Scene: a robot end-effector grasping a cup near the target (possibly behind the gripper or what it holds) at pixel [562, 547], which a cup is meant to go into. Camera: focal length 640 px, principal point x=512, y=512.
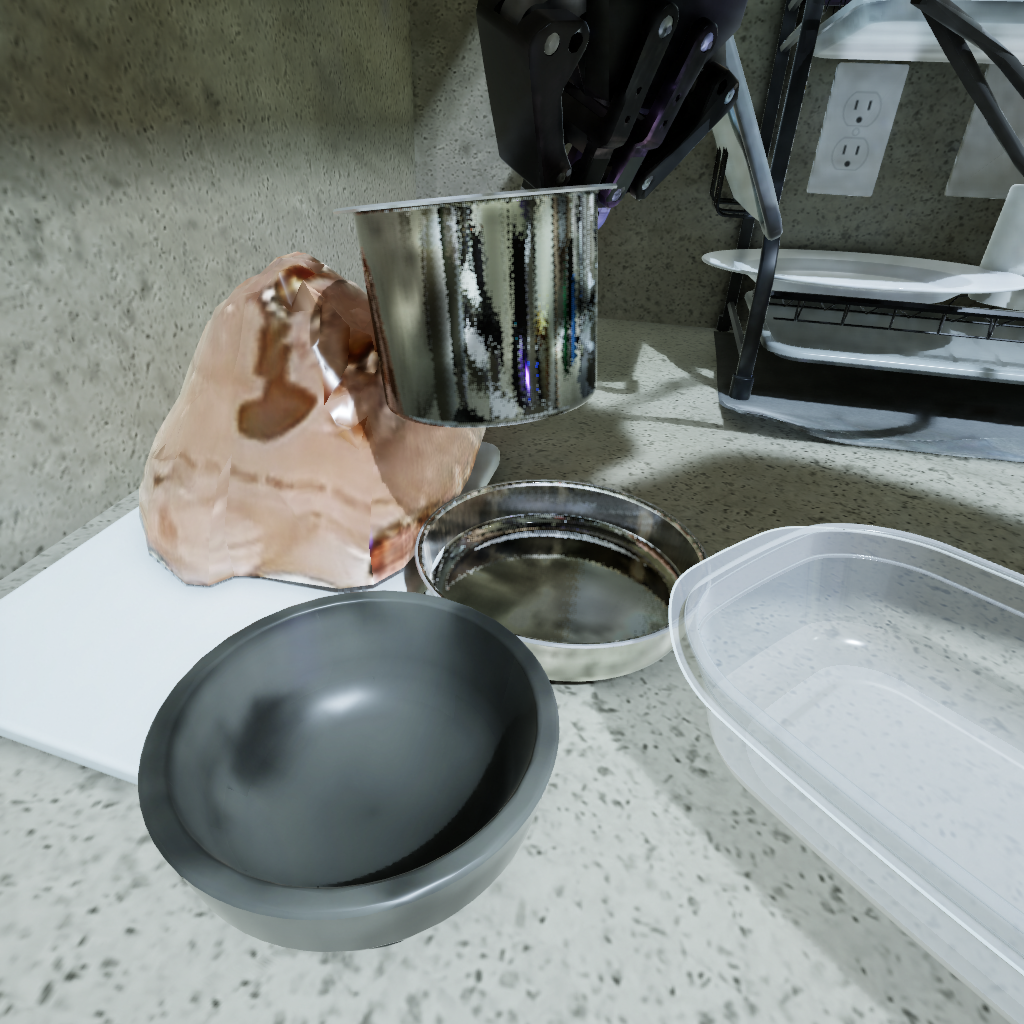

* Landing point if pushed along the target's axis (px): x=488, y=537
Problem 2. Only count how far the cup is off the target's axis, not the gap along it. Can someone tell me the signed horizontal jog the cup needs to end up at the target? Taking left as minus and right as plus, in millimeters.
+35 mm
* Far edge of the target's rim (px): x=560, y=482
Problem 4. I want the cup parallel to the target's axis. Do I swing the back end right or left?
Right
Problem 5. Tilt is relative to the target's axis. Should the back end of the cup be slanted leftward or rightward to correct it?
It should be slanted rightward.
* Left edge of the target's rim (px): x=423, y=538
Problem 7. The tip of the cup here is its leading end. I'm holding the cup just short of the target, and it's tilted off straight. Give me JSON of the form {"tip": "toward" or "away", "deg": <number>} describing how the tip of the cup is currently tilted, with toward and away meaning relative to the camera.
{"tip": "toward", "deg": 5}
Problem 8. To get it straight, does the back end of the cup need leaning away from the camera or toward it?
Toward the camera
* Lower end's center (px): x=492, y=397
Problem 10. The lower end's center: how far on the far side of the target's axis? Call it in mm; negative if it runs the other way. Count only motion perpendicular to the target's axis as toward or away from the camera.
4
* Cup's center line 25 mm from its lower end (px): x=487, y=335
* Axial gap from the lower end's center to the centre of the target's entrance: 69 mm
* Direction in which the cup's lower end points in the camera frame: [0.06, 0.90, 0.43]
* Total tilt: 8°
